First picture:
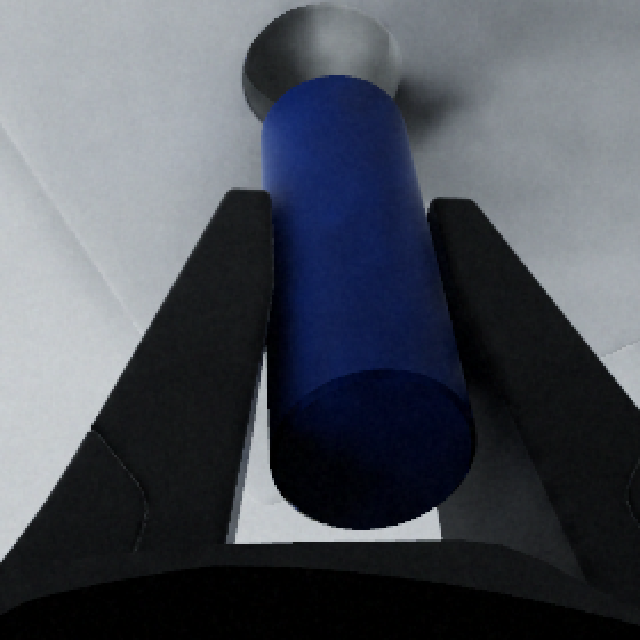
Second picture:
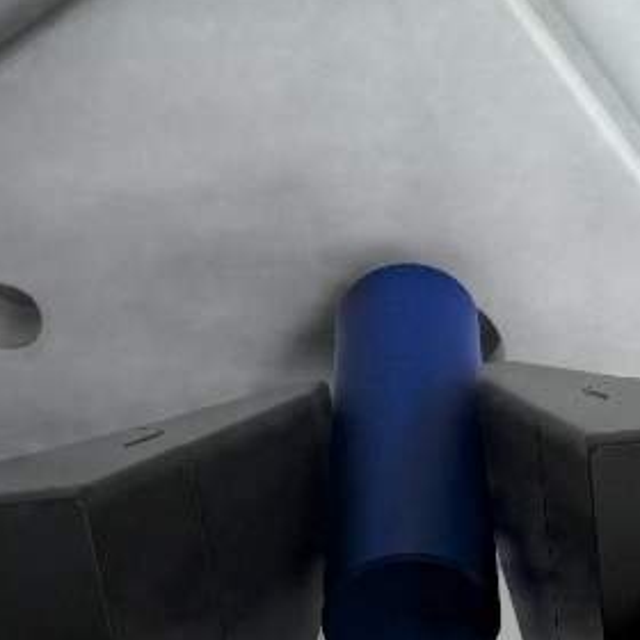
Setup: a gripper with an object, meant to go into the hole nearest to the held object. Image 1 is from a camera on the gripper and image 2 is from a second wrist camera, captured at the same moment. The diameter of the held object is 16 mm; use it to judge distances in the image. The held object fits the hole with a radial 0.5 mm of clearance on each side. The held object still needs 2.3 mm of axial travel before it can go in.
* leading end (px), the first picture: [333, 137]
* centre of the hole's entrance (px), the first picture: [322, 75]
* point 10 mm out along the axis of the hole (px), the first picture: [334, 121]
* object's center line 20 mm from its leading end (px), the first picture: [346, 241]
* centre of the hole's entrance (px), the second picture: [429, 356]
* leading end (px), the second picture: [407, 321]
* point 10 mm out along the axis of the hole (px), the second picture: [425, 407]
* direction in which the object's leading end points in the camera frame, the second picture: [-0.03, -0.54, 0.84]
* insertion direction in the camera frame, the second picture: [0.03, -0.53, 0.85]
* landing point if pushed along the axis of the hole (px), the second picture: [408, 310]
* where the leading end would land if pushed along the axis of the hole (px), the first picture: [331, 127]
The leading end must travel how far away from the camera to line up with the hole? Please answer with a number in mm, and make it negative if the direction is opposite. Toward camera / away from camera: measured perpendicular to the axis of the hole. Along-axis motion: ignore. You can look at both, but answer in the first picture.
-6.7
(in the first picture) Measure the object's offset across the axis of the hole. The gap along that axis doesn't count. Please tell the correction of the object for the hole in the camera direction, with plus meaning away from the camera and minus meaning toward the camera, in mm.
-6.7 mm
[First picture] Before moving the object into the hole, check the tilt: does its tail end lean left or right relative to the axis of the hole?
left
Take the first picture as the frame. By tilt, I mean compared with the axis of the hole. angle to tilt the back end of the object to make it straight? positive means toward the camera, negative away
-2°
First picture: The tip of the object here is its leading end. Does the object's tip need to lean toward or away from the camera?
It needs to lean toward the camera.
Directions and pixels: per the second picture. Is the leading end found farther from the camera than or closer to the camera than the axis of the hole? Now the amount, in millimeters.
6.1 mm closer
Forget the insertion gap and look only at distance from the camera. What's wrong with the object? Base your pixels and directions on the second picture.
Too close to the camera.
